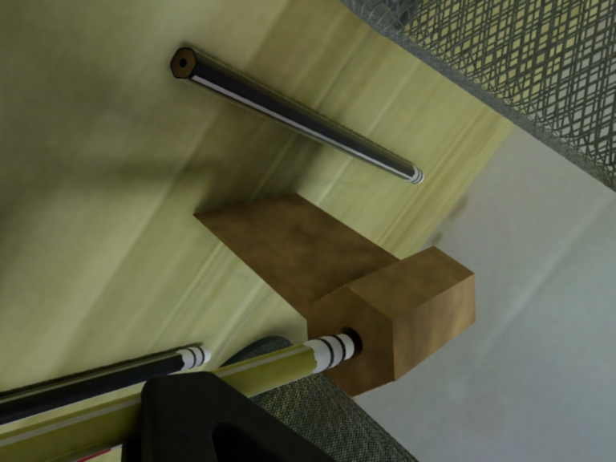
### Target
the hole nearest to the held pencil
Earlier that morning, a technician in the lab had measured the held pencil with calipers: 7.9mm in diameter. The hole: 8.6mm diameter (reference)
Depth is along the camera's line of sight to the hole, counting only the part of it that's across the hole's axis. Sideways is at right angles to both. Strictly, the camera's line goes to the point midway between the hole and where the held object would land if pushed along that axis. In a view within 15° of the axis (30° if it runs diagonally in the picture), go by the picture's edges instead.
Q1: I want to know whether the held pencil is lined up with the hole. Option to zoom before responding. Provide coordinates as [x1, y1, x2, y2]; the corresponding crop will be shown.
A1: [270, 300, 380, 410]
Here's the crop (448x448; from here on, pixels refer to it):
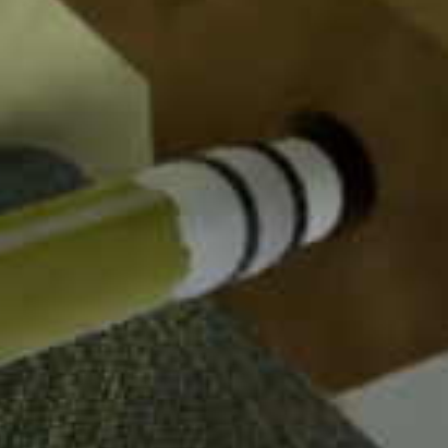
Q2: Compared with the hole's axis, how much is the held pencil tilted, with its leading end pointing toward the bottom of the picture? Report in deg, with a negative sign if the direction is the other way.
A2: 7
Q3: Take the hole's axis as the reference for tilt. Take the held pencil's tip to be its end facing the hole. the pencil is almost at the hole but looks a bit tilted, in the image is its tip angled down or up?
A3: its tip is angled down.
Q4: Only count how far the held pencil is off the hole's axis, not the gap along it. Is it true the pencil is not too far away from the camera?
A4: No
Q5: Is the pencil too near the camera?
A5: No
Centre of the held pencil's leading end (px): [304, 187]
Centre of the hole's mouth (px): [318, 173]
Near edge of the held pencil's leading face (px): [340, 167]
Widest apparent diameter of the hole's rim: 138 px
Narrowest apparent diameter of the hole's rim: 105 px
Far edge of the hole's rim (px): [273, 199]
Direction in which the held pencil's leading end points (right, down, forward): [0.61, -0.05, 0.79]
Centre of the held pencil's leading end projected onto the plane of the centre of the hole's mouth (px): [310, 184]
